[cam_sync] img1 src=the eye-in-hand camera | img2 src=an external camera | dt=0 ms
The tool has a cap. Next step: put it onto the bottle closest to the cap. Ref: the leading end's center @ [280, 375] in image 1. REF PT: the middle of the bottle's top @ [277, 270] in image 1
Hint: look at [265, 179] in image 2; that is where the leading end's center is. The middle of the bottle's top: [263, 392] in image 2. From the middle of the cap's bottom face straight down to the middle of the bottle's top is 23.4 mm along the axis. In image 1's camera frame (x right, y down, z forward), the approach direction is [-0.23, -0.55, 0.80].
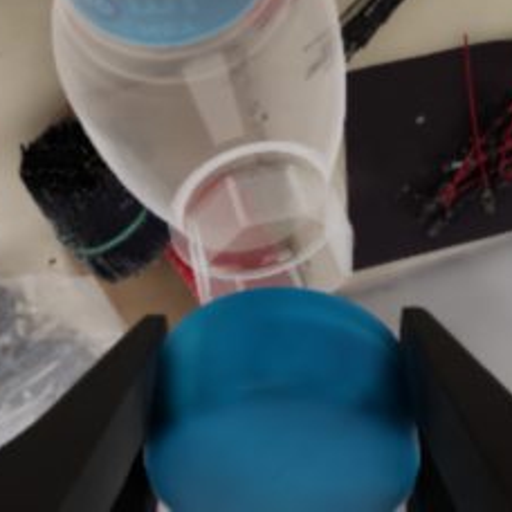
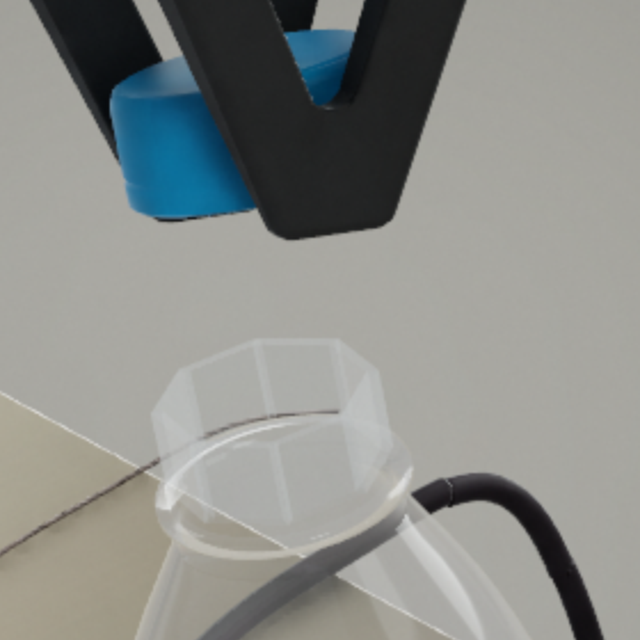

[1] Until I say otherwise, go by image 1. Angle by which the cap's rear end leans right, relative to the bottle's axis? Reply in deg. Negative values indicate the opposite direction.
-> -13
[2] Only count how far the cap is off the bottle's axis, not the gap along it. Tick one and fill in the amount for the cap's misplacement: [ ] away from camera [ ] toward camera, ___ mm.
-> Toward camera, 8.5 mm
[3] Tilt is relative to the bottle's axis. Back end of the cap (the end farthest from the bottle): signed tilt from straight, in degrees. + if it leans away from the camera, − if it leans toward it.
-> -8°
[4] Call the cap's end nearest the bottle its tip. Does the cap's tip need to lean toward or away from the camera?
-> It needs to lean toward the camera.
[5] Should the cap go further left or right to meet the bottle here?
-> right
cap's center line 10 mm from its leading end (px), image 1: [281, 445]
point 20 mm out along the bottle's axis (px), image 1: [313, 378]
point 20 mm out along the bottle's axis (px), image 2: [233, 244]
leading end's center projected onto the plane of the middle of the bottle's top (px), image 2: [300, 352]
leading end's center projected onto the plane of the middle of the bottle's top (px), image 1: [241, 244]
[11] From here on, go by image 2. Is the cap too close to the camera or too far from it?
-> Too far
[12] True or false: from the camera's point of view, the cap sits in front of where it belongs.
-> False
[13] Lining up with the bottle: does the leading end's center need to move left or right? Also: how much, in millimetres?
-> left, 5.2 mm
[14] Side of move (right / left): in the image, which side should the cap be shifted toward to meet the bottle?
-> Left
